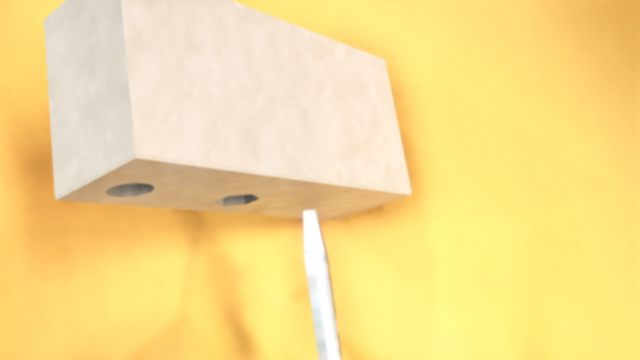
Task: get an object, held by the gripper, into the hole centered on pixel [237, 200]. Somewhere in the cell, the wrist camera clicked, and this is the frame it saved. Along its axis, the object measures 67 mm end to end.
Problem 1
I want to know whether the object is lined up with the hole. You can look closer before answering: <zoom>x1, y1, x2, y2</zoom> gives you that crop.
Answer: <zoom>170, 80, 450, 360</zoom>
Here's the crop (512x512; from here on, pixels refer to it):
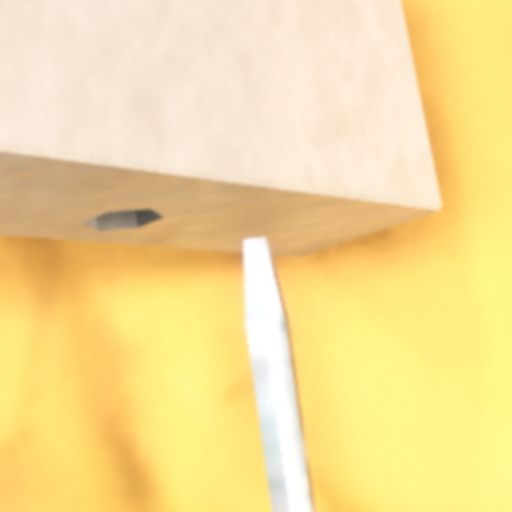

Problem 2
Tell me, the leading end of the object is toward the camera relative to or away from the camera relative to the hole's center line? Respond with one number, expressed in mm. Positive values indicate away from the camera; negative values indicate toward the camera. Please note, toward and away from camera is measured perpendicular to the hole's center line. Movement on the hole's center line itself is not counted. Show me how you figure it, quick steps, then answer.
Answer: Leading end at (255, 237), hole at (123, 220)
Gap along the axis ≈ 5.8 mm
Pushed straight in, it lands at (245, 180)
Its miss has a component of 21.6 px toward the camera
Scale that way ≈ 2.52 px/mm
Offset = 21.6 / 2.52 = 8.6 mm
Answer: -8.6

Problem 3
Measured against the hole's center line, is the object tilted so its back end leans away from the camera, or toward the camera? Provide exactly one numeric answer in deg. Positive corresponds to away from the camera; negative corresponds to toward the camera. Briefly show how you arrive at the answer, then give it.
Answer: If it were straight, the object would be seen about 78° from end-on
It's seen about 89° from end-on
Its back end leans 89 - 78 = 11° away from the camera, so its leading end points toward the camera
Answer: +11
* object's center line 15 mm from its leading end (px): (277, 394)
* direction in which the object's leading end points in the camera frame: [-0.14, -0.99, 0.05]
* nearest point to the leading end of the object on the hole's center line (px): (131, 274)
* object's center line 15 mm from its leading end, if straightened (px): (280, 394)
